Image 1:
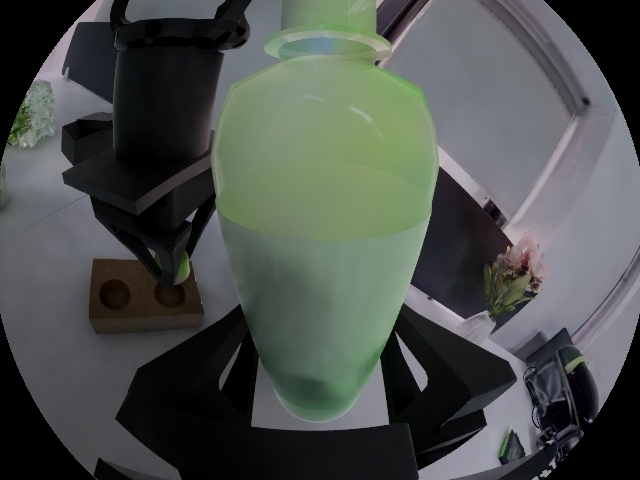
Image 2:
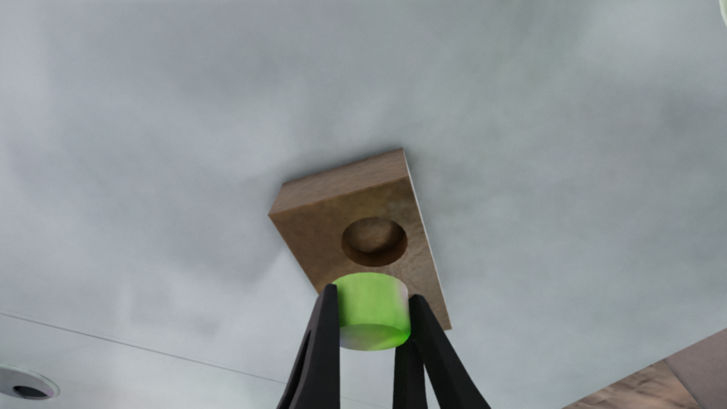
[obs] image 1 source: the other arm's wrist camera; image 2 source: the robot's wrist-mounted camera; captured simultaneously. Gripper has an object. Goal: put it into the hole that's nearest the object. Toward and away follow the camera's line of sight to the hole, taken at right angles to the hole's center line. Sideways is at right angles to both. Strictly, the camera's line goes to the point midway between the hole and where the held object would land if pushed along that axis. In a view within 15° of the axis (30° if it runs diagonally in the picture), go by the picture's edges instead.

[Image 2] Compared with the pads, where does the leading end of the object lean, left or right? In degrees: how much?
1° right
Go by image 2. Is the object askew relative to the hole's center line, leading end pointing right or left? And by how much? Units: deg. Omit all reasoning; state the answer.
0°
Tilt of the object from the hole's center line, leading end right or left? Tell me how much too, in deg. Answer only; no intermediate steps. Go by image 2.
0°
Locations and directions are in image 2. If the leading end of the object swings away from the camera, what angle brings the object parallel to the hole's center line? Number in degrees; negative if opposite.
13
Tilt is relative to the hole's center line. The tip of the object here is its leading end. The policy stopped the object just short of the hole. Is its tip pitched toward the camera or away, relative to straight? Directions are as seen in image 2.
Its tip is pitched toward the camera.
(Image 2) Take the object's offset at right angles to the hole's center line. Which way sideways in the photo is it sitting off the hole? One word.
left
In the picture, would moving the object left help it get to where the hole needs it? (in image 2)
No
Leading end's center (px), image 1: x=172, y=270
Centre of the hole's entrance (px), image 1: x=169, y=292
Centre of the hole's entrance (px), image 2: x=374, y=243
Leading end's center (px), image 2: x=367, y=292
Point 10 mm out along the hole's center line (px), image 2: x=374, y=258
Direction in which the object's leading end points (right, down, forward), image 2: [0.01, -0.73, 0.68]
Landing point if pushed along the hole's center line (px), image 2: x=368, y=243
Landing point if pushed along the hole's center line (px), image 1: x=170, y=290
